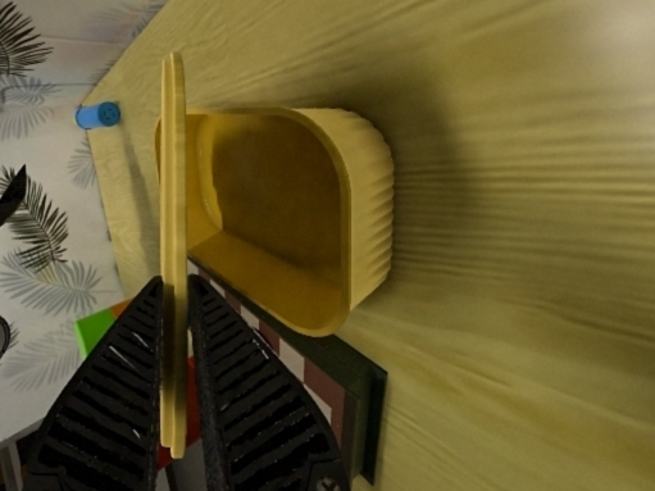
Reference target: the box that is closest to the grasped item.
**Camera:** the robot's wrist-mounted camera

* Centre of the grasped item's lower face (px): x=172, y=224
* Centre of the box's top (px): x=218, y=200
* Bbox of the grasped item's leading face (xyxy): [167, 53, 188, 456]
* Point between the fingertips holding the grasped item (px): x=176, y=279
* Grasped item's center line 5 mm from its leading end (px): x=164, y=225
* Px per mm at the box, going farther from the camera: 0.6
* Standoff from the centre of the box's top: 65 mm
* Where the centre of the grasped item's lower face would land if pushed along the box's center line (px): x=242, y=201
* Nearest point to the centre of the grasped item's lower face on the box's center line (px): x=152, y=220

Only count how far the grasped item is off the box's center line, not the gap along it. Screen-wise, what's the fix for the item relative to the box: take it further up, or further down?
Take it further up on the screen.

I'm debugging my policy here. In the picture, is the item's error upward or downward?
Downward

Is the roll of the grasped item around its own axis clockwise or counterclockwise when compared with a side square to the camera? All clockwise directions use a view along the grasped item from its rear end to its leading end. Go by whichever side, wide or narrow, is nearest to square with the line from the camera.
Clockwise

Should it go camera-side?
No.

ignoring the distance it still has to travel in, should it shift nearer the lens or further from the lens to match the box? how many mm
further from the lens, 33 mm

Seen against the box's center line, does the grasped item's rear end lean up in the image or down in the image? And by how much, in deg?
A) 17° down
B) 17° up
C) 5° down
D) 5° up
B

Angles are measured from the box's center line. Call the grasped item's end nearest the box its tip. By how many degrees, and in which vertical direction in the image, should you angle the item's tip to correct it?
17° up

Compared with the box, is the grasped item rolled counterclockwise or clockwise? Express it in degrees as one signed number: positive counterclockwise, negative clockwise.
19

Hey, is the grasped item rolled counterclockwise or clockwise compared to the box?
Counterclockwise

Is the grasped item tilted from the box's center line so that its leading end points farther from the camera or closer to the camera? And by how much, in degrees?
Closer, 23°

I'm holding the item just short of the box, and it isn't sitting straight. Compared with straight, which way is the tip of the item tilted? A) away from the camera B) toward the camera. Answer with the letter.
B
